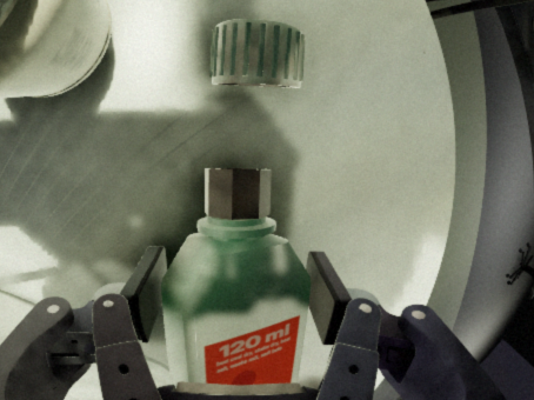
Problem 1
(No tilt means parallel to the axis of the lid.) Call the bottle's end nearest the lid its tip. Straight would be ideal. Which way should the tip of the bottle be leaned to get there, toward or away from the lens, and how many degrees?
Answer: Toward the lens, 13.8°
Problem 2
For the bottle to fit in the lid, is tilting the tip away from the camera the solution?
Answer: No
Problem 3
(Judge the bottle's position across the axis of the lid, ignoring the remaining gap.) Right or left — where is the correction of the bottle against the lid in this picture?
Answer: Right
